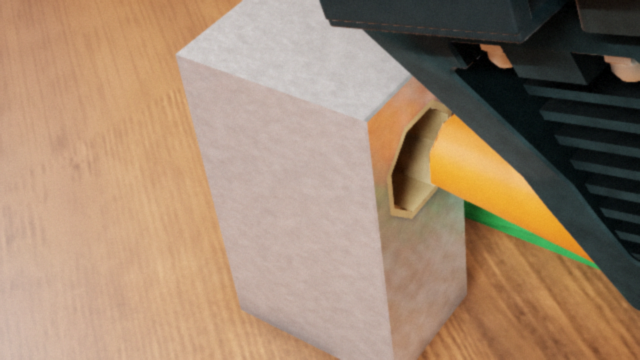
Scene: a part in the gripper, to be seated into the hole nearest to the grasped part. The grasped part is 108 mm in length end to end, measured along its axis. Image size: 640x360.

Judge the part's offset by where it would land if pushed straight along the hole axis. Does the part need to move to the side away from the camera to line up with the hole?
No
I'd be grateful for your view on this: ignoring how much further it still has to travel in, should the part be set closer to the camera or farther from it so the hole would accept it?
closer
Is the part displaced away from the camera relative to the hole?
Yes
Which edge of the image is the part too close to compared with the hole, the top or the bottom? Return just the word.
top
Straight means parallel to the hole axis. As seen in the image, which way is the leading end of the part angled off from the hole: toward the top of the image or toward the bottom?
top
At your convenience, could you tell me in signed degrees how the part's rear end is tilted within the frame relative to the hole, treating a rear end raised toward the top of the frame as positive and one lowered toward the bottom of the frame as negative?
-5°
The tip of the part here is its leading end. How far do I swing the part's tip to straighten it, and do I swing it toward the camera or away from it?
3°, toward the camera
